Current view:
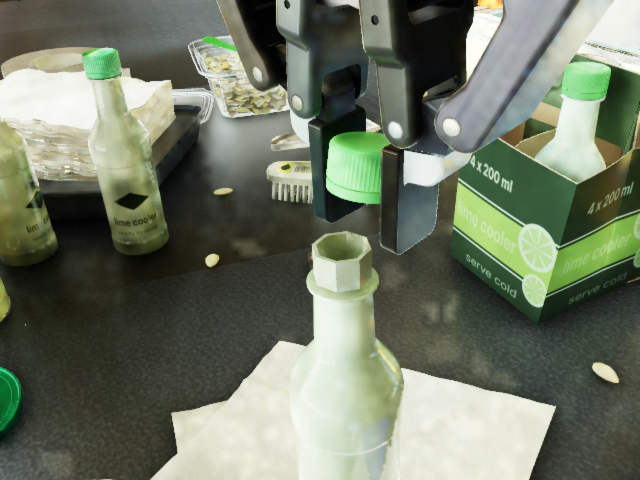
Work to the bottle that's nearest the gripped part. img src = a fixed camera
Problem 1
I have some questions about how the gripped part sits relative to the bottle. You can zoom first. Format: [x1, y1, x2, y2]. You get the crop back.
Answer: [290, 110, 470, 290]
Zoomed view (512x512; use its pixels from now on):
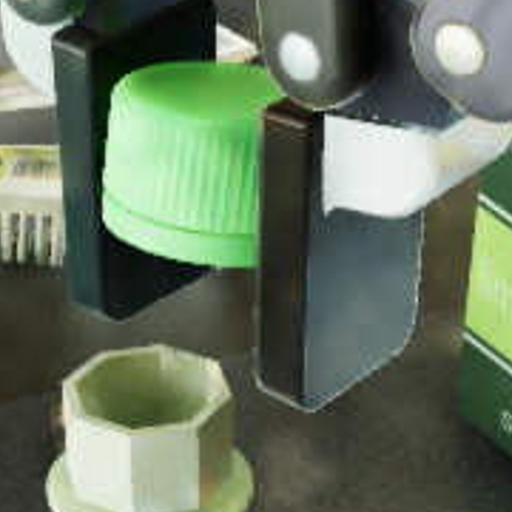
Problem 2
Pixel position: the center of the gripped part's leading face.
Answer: [215, 223]
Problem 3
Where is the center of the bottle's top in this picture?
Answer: [145, 388]
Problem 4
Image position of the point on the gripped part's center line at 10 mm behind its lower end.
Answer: [224, 140]
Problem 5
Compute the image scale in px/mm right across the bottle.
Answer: 8.1
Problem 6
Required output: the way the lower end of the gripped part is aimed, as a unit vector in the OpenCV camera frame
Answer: [-0.07, 0.90, 0.43]
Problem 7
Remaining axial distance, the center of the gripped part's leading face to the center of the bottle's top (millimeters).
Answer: 23.5 mm
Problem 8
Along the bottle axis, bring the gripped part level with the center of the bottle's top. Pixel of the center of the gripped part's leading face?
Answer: [214, 395]
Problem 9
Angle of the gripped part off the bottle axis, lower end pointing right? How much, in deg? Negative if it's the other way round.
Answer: -6
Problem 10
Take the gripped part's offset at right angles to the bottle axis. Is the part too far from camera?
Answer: No
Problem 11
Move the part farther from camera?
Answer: Yes
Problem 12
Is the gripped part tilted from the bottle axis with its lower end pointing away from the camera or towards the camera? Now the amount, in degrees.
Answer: 7° towards
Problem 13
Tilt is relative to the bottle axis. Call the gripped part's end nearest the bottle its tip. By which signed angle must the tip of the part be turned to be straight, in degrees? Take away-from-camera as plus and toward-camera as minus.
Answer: +7°
